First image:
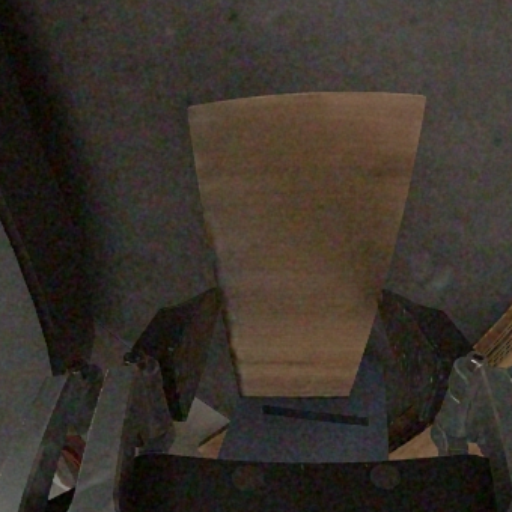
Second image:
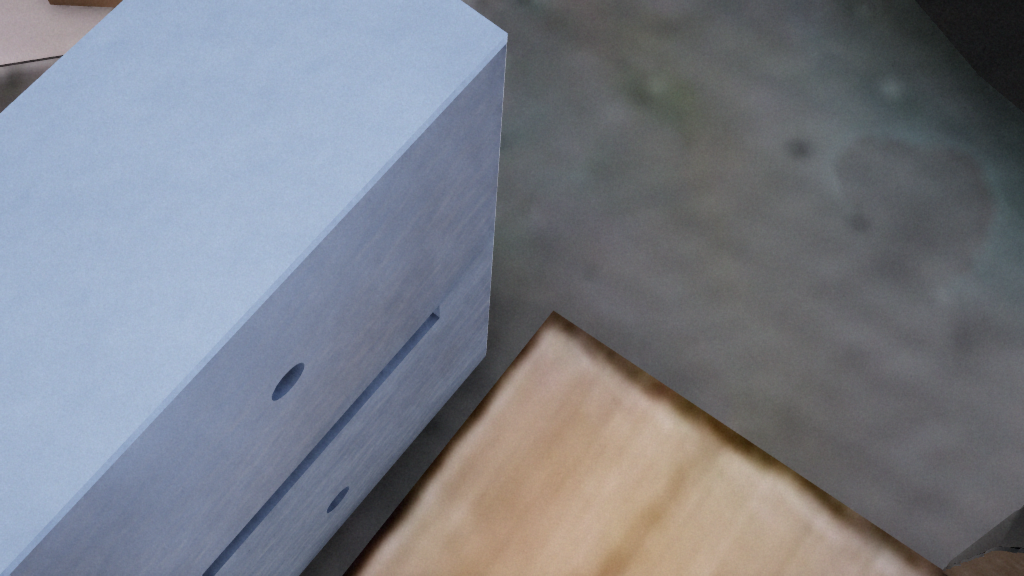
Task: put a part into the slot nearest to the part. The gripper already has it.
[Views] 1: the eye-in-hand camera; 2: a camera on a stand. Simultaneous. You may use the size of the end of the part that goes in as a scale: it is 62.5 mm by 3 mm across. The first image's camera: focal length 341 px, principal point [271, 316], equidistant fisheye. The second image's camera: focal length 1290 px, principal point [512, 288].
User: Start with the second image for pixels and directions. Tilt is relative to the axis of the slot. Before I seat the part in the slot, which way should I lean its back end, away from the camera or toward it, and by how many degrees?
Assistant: Away from the camera, by 14 degrees.
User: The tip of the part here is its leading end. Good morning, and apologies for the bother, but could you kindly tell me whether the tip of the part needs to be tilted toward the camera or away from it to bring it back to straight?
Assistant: Toward
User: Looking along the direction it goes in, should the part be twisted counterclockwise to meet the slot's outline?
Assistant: No.
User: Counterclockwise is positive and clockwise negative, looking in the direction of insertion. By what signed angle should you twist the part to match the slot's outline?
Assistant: -9°
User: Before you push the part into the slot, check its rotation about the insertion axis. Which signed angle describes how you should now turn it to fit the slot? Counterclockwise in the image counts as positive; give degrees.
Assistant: -9°
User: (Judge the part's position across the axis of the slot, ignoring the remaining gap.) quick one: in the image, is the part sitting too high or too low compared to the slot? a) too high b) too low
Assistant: a
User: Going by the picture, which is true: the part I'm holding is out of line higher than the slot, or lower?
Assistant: higher
